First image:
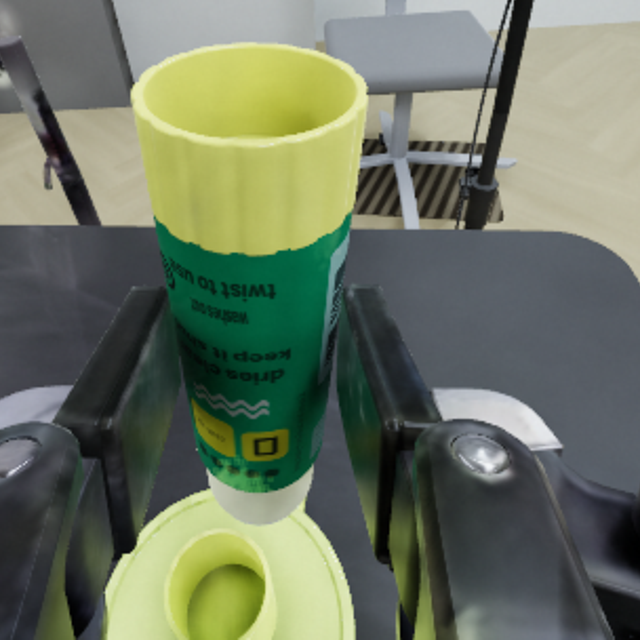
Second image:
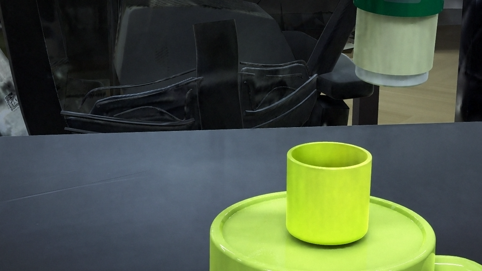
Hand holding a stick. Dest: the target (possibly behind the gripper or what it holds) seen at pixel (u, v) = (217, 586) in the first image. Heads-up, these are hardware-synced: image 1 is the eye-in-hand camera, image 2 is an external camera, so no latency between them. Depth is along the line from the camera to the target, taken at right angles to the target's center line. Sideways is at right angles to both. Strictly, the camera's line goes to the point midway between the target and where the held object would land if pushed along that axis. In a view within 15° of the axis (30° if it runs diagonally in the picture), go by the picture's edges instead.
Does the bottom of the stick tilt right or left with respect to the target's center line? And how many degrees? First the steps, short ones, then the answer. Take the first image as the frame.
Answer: Bottom at (260, 476)
50 mm back along its center line: (257, 363)
If it were straight, that would be at (238, 366)
The difference has a component of 19.1 px right
At about 4.95 px/mm, that's 19.1 / 4.95 = 3.9 mm
Its top leans asin(3.9 / 50) = 4° that way, so its bottom points left
Answer: Left, 4°
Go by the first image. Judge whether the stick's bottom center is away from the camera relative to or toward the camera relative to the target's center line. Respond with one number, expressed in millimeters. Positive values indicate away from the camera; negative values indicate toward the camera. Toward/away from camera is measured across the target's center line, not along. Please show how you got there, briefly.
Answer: The first image: bottom at (260, 476), target at (217, 586)
The second image: bottom at (391, 76), target at (329, 155)
Let g be the gap along the axis, d the offset away from the first image's camera, and s the offset to the right in the first image
s ≈ 20.0 mm
In the first image it looks 15.0 mm out along the axis: 0.3 g + 0.94 d - 0.18 s = 15.0
In the second image it looks 27.7 mm out along the axis: 0.95 g + 0.21 d - 0.24 s = 27.7
Solving: g = 32.1 mm, d = 9.5 mm
Answer: 9.5
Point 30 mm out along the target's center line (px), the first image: (199, 549)
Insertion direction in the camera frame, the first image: [0.08, 0.75, 0.66]
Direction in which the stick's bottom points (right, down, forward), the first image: [0.00, 0.76, 0.65]
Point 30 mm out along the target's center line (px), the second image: (332, 74)
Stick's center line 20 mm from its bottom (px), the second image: (396, 20)
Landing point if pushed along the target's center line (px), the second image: (386, 165)
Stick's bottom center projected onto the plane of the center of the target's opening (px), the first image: (270, 523)
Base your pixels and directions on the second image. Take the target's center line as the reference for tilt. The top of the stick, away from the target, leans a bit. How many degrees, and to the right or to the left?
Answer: 2° to the right
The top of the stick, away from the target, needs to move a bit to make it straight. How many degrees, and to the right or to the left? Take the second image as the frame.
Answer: 2° to the left
